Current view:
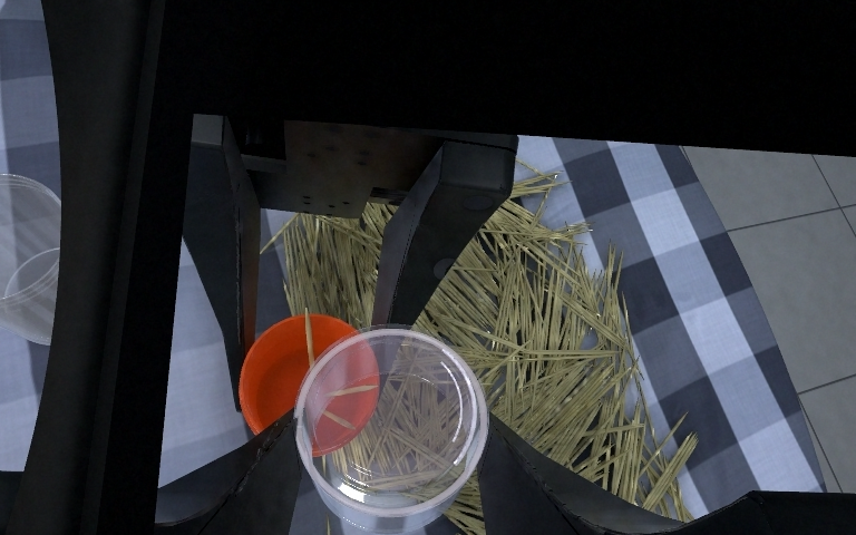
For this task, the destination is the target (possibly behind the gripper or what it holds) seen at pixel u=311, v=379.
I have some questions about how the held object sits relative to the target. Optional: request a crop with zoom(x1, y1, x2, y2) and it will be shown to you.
zoom(120, 25, 630, 535)
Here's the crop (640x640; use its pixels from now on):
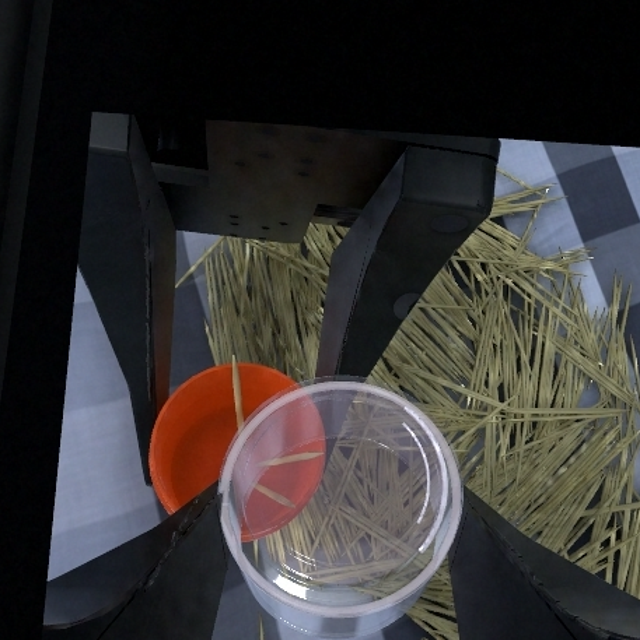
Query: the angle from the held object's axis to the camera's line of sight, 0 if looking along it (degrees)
17°
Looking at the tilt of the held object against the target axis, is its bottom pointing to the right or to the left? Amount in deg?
right, 8°
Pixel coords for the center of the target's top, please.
[240, 445]
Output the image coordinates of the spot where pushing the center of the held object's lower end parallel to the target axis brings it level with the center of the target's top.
[330, 531]
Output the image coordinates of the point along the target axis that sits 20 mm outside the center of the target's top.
[242, 431]
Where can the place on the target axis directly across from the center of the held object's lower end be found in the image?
[242, 436]
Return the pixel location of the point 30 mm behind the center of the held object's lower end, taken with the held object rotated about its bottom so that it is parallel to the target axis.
[363, 520]
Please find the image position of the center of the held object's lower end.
[339, 528]
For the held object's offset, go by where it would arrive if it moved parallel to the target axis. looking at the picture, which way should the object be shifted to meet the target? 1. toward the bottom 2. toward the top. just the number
2
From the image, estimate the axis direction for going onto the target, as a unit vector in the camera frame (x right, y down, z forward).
[-0.22, 0.35, 0.91]
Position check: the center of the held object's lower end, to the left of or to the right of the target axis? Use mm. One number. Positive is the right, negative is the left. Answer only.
24.1
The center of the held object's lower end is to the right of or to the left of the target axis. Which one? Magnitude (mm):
right, 24.1 mm
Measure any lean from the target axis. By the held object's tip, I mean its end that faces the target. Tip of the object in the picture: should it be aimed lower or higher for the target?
higher
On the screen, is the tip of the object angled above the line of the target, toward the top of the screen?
No
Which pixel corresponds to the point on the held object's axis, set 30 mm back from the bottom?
[342, 483]
